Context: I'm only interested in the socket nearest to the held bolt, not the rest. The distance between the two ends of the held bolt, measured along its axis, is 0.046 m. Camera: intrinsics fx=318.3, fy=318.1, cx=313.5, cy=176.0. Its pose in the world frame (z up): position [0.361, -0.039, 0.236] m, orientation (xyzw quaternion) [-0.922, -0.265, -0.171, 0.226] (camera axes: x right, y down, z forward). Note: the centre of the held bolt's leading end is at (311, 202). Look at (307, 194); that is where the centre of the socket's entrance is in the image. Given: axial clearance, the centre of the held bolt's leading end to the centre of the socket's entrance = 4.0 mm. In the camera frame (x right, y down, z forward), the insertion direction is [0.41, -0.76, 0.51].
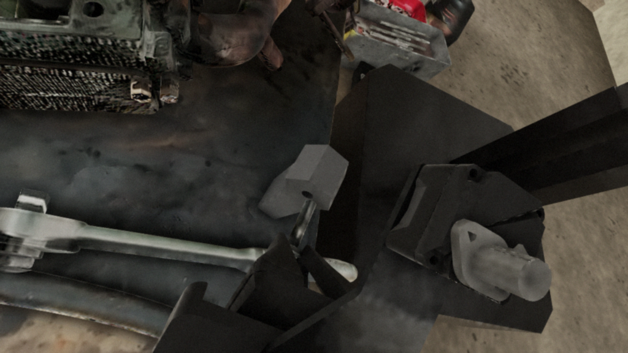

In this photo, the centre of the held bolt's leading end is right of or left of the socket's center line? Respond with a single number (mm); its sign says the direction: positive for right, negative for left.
+5
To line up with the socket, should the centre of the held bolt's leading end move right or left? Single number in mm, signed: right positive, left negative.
-5
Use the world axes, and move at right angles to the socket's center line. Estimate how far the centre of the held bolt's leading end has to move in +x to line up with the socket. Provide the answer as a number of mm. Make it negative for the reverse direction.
-4
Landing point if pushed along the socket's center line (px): (313, 197)
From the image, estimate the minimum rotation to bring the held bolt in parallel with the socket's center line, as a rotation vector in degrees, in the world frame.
[-3, 0, -5]
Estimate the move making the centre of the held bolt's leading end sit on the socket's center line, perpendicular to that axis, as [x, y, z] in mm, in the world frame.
[-4.3, 0.0, -1.6]
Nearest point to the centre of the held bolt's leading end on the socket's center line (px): (304, 199)
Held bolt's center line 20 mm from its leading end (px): (299, 228)
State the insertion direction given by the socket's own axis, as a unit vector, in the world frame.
[0.00, 1.00, 0.00]
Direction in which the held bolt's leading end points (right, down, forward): [0.37, -0.82, 0.44]
